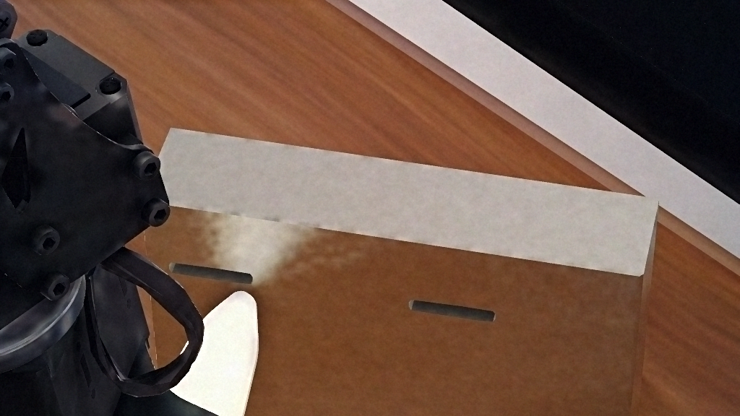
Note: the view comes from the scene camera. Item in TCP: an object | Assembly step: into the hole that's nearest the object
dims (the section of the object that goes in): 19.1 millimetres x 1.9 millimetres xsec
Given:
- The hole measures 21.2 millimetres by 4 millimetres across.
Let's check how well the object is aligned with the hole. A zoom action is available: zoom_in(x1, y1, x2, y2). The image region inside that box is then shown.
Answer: zoom_in(170, 156, 430, 416)
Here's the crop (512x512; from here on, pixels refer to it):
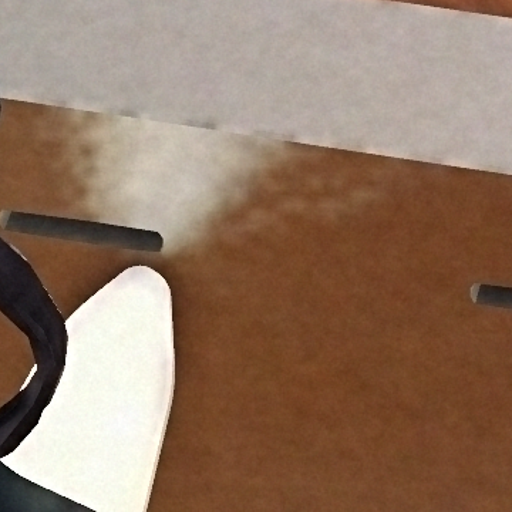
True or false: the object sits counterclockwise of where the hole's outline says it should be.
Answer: True.
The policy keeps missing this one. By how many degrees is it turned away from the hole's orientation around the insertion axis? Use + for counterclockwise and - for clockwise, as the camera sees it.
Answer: 21°
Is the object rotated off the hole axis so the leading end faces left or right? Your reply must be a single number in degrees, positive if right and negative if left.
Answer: 1
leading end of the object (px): x=141, y=267
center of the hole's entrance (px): x=80, y=231
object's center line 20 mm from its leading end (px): x=98, y=382
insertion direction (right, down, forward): [0.22, -0.67, 0.71]
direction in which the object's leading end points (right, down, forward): [0.23, -0.67, 0.71]
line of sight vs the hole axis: 48 deg
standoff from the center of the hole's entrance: 1.8 mm
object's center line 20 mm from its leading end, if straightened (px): x=99, y=382
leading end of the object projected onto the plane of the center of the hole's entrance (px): x=145, y=257
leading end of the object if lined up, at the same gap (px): x=76, y=241
